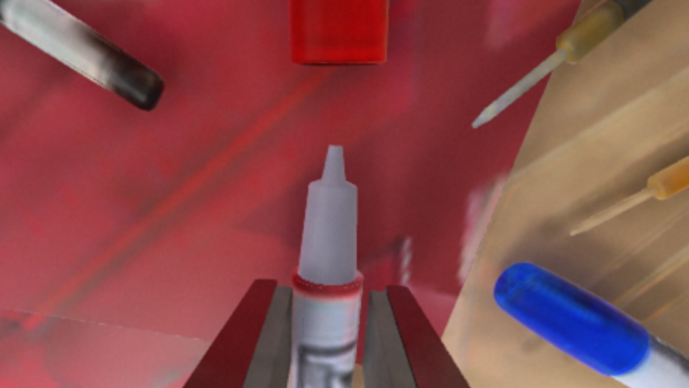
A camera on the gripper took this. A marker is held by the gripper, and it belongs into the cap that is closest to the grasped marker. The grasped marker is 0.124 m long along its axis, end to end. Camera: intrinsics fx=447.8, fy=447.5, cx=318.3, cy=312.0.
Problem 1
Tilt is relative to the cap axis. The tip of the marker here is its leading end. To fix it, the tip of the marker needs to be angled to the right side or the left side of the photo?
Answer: It needs to be angled to the left side.
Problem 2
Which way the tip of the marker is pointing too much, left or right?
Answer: It points too much to the right.
